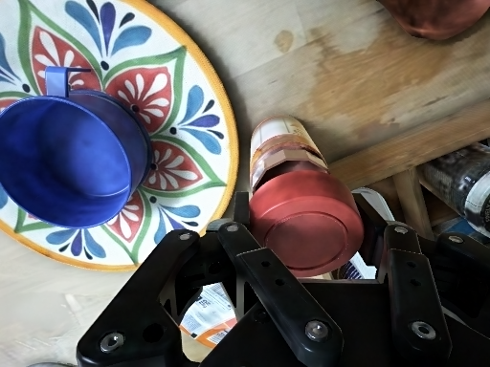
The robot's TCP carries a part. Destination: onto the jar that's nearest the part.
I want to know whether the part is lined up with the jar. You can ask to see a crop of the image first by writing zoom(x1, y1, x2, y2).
zoom(200, 110, 380, 290)
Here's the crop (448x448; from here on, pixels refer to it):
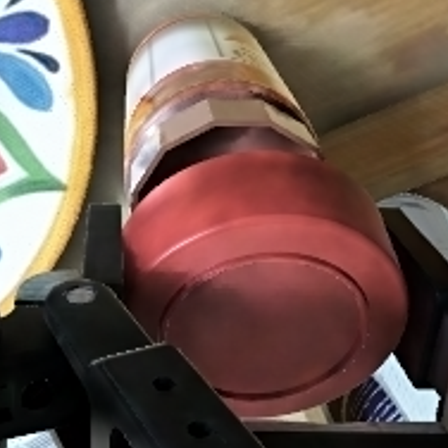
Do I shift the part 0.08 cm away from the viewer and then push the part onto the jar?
Not yet. That move goes the wrong way. Swing the part's rear end 4° to the right and 12° toward the viewer, pivoting on its leading end. Shift the part 0.08 cm toward the viewer. Then guide it straight on.
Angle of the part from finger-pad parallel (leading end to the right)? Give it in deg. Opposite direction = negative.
0
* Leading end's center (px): (248, 261)
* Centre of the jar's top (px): (235, 219)
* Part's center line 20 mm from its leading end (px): (264, 332)
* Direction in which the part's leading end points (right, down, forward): [0.00, -0.59, 0.81]
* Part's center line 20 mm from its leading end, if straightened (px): (265, 314)
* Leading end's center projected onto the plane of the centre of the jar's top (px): (235, 221)
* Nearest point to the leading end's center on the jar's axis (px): (247, 258)
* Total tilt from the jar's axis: 12°
